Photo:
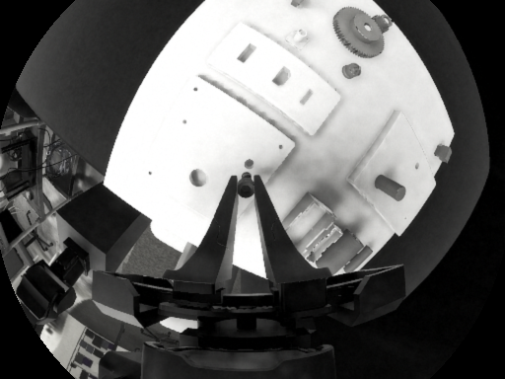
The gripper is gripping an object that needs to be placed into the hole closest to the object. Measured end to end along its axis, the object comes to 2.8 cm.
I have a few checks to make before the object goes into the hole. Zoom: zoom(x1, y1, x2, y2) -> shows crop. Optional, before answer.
zoom(180, 120, 280, 220)
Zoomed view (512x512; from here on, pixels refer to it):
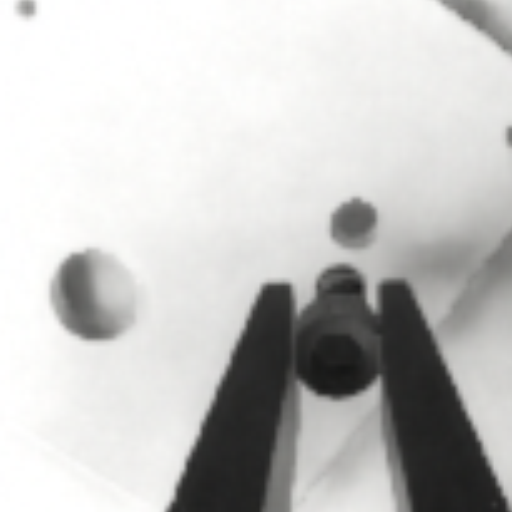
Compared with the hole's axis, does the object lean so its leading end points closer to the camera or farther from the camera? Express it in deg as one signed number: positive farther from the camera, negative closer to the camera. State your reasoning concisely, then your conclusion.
Leading end at (340, 286)
20 mm back along its center line: (338, 334)
If it were straight, that would be at (342, 329)
The difference has a component of 4.7 px farther from the camera
At about 6.58 px/mm, that's 4.7 / 6.58 = 0.7 mm
Its tail end leans asin(0.7 / 20) = 2° that way, so its leading end points closer to the camera
So: -2
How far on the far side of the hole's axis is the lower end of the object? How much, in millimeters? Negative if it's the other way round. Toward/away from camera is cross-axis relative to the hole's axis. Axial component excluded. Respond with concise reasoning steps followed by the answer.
Leading end at (340, 286), hole at (355, 225)
Gap along the axis ≈ 12.6 mm
Pushed straight in, it lands at (339, 264)
Its miss has a component of 37.6 px farther from the camera
Scale that way ≈ 5.52 px/mm
Offset = 37.6 / 5.52 = 6.8 mm
So: 6.8
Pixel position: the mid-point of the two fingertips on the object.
(327, 298)
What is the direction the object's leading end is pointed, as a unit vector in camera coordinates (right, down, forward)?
[-0.02, -0.41, 0.91]
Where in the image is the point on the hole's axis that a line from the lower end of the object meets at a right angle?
(358, 244)
